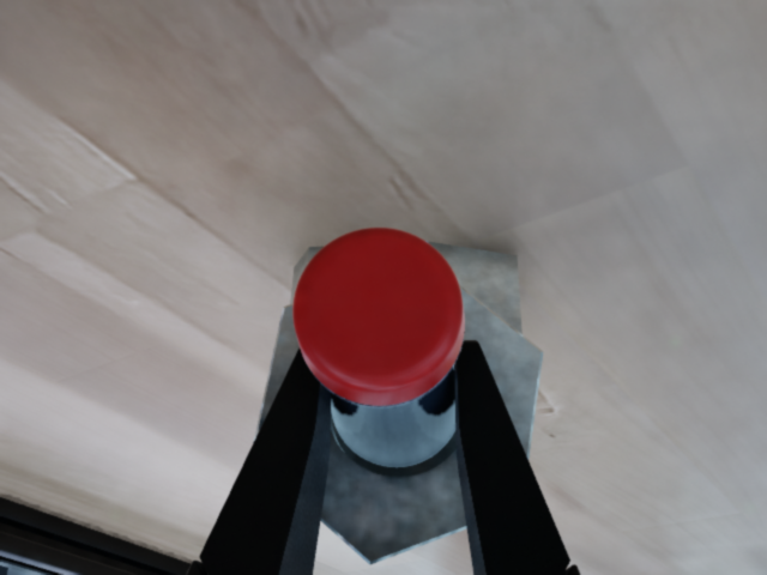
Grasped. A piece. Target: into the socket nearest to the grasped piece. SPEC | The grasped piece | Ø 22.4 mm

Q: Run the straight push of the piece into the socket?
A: Yes. It's lined up and straight, so guide it straight in.
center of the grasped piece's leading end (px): (396, 402)
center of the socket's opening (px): (398, 403)
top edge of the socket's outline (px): (398, 332)
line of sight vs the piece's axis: 9 degrees
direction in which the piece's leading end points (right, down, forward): [0.05, 0.29, 0.96]

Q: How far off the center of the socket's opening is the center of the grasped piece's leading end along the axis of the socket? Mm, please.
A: Unclear when looking along the axis: probably 0 to 9 mm. A side view would help.
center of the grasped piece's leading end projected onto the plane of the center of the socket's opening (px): (396, 404)
